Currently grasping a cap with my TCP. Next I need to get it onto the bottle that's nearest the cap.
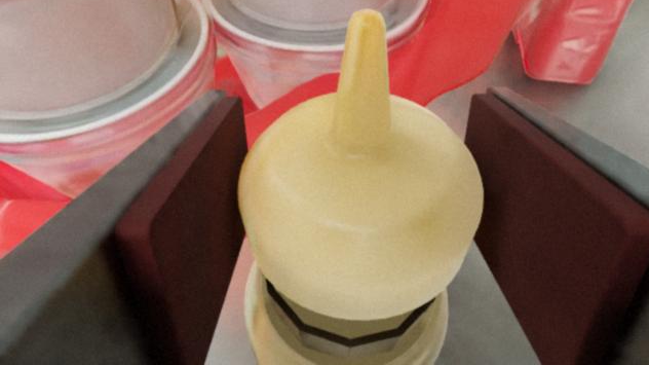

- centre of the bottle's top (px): (351, 250)
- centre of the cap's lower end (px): (356, 218)
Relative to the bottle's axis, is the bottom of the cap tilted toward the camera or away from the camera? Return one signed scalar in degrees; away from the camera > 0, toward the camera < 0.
-7
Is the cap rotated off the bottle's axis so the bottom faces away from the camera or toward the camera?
toward
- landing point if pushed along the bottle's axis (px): (354, 231)
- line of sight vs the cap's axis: 37 degrees
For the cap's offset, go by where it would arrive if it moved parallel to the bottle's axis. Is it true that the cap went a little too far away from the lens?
Yes
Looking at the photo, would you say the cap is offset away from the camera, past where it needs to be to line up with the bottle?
Yes
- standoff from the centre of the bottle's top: 5.6 mm
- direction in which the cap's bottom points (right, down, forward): [0.02, 0.67, 0.74]
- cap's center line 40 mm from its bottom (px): (366, 22)
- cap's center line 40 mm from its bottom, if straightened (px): (377, 46)
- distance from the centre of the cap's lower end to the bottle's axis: 4.5 mm
